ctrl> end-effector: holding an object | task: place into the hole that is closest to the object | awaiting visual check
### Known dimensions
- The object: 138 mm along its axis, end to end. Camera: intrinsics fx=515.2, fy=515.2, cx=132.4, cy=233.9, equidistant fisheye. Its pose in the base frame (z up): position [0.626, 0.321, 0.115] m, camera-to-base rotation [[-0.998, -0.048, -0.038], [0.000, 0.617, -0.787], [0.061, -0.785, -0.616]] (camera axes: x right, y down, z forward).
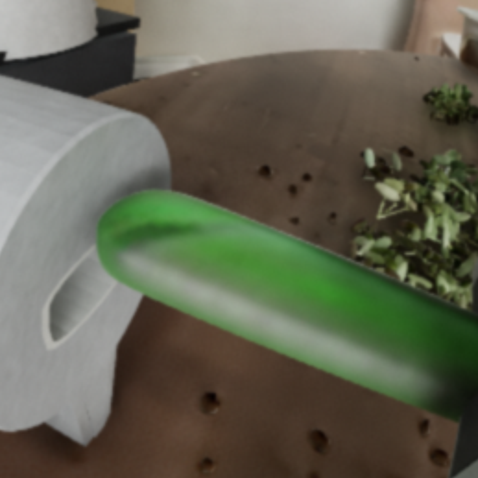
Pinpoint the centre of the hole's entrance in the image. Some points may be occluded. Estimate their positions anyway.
(91, 282)

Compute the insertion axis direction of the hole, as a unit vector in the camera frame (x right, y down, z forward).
[-0.86, -0.36, 0.37]

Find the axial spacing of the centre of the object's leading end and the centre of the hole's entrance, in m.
0.0027 m

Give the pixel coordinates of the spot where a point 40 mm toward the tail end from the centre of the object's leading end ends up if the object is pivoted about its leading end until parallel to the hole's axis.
(409, 342)

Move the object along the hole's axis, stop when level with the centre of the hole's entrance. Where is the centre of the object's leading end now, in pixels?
(92, 211)

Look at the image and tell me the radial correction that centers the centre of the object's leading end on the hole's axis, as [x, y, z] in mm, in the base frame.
[-0.1, -0.1, -13.0]

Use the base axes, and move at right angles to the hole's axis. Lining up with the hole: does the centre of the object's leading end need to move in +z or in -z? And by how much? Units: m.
-z, 0.0130 m

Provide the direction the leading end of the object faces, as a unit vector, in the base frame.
[0.85, -0.52, 0.00]

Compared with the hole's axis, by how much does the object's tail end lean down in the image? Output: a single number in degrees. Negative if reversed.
1

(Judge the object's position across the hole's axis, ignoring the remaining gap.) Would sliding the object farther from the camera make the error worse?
No

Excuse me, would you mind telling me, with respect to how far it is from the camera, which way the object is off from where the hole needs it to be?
Too near the camera

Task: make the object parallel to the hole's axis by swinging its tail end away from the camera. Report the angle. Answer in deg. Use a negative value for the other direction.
0

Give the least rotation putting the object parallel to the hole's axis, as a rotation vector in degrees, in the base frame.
[0, 0, 1]
